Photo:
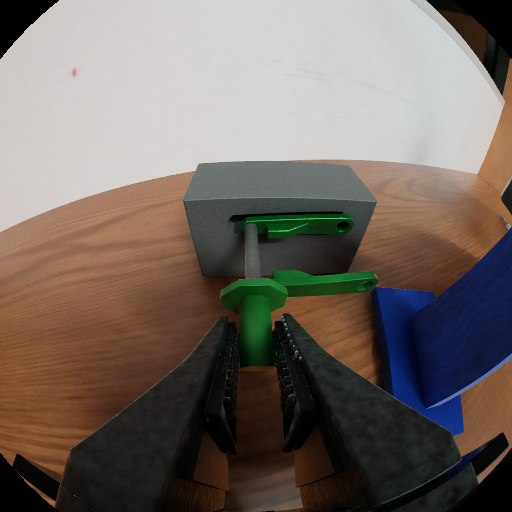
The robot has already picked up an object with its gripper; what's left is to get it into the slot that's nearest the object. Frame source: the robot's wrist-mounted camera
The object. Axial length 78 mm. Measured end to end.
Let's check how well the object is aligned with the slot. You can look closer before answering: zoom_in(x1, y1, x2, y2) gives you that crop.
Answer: zoom_in(160, 170, 430, 440)
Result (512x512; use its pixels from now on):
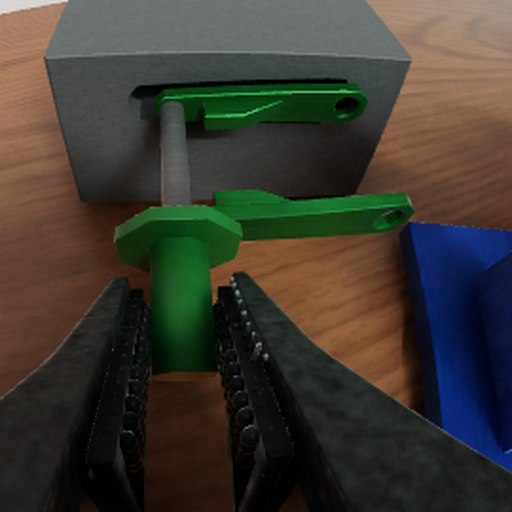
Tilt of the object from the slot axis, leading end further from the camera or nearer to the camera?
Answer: nearer
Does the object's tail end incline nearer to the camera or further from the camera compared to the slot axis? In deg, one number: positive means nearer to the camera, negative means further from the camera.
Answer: -4.6
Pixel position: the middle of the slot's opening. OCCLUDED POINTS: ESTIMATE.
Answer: (244, 101)
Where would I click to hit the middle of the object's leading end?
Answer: (264, 99)
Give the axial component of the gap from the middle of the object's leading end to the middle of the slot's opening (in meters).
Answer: 0.0013 m
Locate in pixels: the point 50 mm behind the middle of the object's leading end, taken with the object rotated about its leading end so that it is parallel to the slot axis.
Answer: (300, 237)
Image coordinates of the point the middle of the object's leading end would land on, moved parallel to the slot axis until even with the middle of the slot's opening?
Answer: (263, 96)
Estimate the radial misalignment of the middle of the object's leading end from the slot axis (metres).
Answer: 0.0061 m
